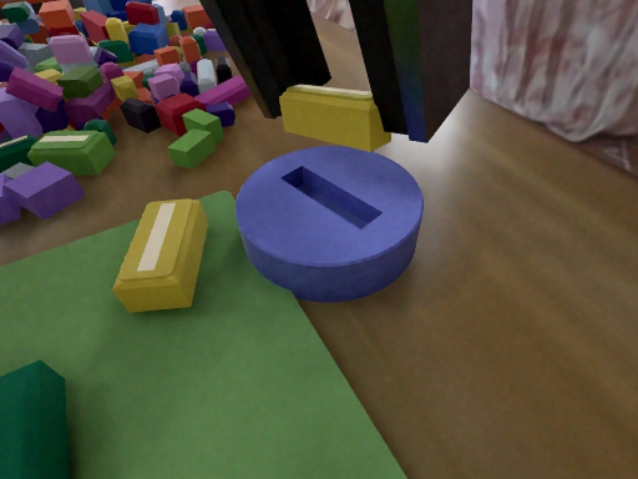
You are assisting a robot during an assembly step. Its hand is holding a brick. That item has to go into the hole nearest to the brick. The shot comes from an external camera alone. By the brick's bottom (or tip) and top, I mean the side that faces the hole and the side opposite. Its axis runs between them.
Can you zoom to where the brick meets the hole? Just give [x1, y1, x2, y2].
[230, 10, 490, 270]
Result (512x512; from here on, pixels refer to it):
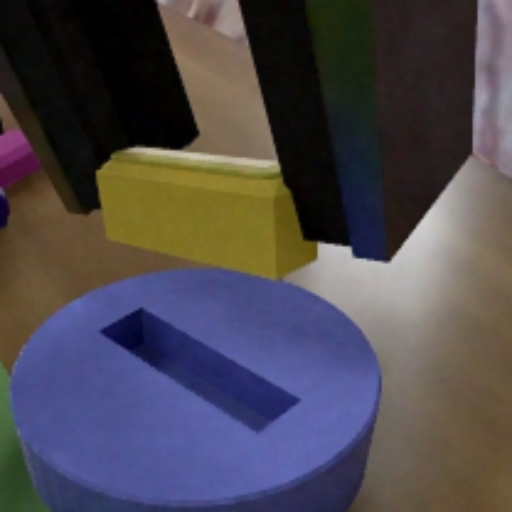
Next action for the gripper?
Tilt the brick's top 4° to the right and 11° toward the viewer, pivoting on its bottom. Shift the brick 1.9 mm to the left and 5.0 mm toward the viewer. Then push it straight in.
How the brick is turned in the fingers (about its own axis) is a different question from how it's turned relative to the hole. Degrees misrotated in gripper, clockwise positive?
+4°
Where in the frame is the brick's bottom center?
[203, 248]
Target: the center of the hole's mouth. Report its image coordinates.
[193, 363]
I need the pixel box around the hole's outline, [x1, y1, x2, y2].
[97, 307, 301, 433]
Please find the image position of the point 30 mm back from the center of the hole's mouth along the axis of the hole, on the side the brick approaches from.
[185, 158]
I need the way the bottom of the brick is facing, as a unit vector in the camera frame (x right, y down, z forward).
[0.11, 0.82, 0.56]
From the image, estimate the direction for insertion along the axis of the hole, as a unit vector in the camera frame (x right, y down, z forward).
[0.05, 0.70, 0.71]
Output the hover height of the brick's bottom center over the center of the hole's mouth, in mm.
15.6
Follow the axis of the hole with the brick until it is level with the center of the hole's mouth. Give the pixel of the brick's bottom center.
[205, 342]
